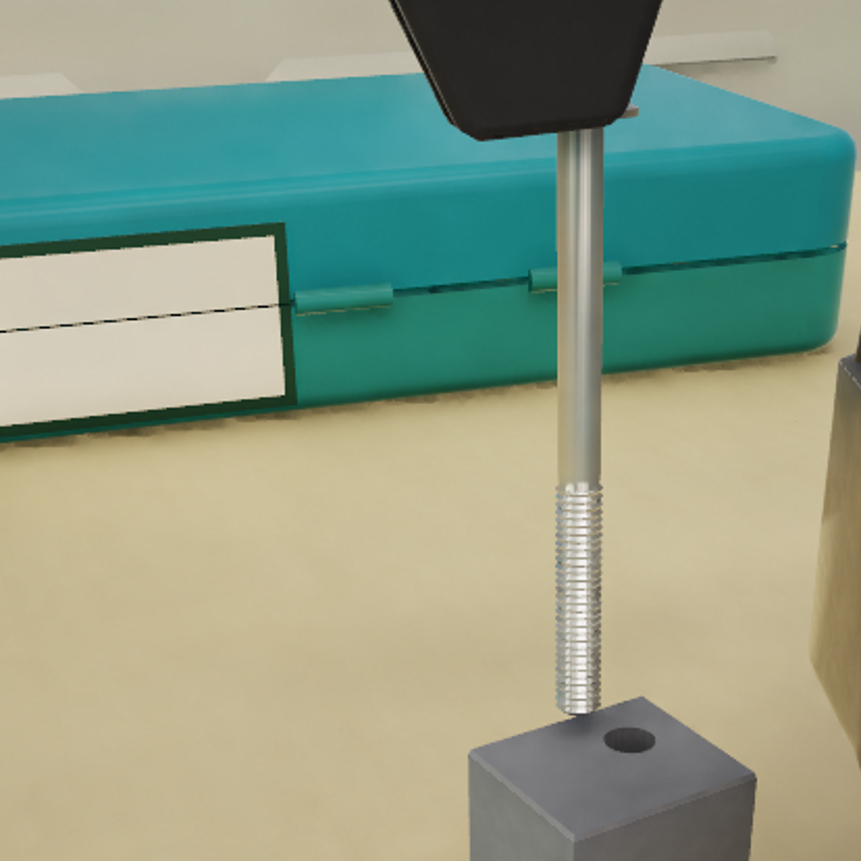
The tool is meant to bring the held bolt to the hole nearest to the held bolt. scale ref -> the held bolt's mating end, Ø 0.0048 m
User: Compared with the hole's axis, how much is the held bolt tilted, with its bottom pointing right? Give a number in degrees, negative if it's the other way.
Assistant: 1
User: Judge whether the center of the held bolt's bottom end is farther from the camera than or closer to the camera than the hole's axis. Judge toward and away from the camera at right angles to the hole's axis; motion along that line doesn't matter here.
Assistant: Farther
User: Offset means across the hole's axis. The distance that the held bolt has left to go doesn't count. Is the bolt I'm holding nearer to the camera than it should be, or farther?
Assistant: It's farther than it should be.
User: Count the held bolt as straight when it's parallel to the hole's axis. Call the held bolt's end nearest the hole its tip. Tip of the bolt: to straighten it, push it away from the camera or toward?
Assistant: Away
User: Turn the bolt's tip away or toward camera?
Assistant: away
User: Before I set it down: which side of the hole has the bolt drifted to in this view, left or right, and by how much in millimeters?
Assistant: Left, 6 millimeters
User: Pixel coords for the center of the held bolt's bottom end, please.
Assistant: (578, 710)
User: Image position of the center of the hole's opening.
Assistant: (629, 740)
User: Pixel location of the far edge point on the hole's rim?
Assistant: (629, 727)
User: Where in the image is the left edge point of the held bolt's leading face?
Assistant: (555, 710)
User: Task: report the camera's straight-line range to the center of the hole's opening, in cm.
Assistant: 17.1 cm
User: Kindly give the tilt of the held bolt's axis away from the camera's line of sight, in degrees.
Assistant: 67°
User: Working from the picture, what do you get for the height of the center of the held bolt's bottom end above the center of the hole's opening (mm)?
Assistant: 2 mm
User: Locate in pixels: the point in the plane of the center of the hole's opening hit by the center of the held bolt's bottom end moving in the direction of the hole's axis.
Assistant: (577, 728)
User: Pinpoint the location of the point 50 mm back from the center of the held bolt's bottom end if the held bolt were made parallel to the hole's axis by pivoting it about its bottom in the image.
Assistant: (591, 225)
